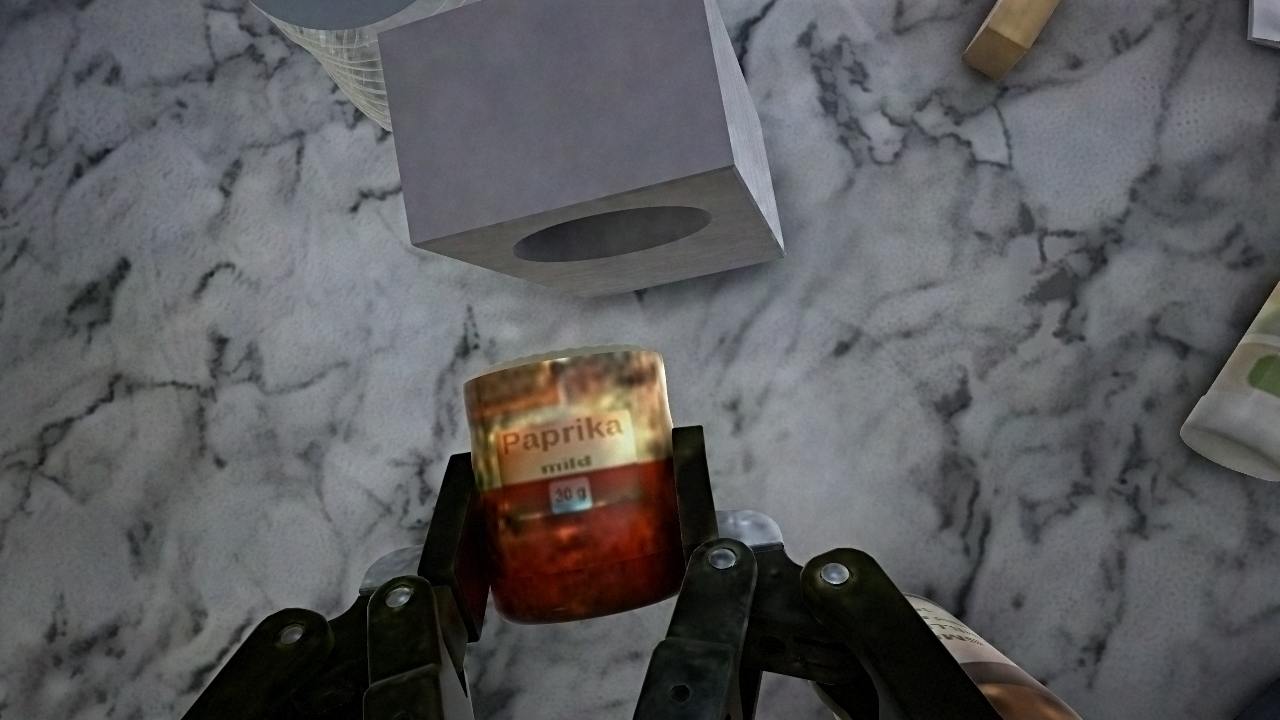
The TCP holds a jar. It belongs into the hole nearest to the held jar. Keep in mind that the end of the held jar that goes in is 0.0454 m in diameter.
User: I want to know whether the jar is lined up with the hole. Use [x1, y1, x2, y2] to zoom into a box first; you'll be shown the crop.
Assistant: [190, 100, 810, 720]
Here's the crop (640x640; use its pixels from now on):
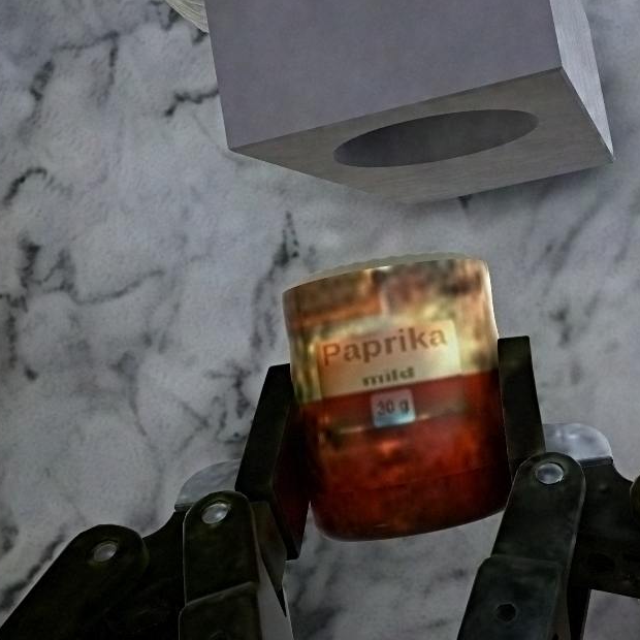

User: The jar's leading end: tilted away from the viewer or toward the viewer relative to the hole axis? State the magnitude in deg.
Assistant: 3° away

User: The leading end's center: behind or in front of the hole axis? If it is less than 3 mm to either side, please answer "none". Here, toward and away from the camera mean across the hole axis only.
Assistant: none

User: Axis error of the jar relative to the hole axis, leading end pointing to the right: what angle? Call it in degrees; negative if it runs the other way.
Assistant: 1

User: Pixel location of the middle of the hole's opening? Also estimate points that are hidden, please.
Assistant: (436, 141)

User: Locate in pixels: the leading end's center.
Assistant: (383, 267)

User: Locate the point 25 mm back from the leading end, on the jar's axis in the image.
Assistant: (401, 380)

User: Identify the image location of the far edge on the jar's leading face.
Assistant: (388, 278)

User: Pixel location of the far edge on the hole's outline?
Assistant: (435, 161)

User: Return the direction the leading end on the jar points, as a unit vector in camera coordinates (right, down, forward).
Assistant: [-0.17, -0.98, 0.13]

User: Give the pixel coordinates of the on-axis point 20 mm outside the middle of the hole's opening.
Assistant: (452, 228)

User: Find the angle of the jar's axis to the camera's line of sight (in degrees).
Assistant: 82

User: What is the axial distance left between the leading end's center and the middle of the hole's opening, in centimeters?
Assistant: 2.58

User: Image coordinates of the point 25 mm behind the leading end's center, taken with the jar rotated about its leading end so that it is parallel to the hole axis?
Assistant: (402, 380)

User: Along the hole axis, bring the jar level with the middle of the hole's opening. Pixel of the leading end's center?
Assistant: (363, 152)

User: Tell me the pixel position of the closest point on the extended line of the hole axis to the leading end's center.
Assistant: (456, 254)
